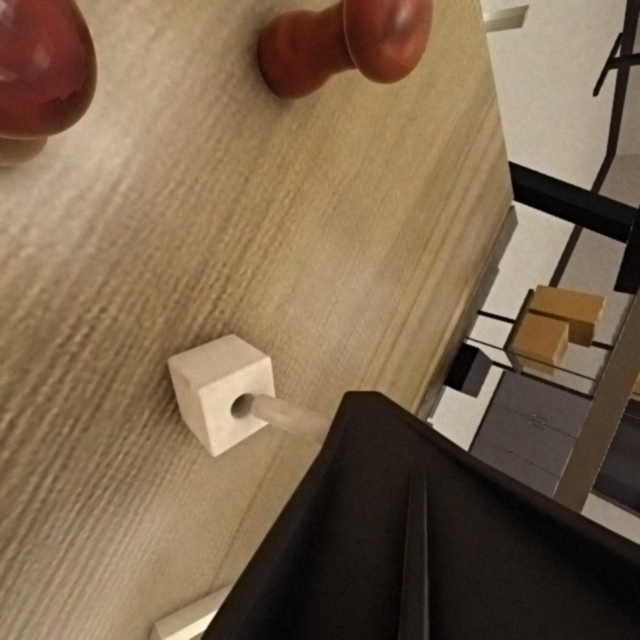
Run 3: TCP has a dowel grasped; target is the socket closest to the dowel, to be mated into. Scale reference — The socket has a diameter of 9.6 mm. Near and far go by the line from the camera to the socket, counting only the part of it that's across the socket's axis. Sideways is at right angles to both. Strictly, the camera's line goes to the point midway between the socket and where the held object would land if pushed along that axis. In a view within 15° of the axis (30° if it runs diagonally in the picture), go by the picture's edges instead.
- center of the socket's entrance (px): (244, 406)
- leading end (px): (259, 405)
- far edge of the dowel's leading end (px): (265, 410)
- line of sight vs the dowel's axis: 46.7°
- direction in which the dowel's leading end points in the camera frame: [-0.79, -0.10, 0.60]
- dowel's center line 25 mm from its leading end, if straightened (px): (303, 441)
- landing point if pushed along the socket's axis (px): (257, 403)
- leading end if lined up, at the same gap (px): (246, 408)
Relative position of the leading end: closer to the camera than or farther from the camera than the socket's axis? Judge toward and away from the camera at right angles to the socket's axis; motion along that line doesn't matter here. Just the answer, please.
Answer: farther
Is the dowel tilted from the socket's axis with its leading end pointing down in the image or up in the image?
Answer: down
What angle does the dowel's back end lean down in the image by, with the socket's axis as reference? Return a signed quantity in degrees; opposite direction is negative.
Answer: -12.9
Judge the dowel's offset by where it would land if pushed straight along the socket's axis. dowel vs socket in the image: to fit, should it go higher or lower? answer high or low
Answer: low
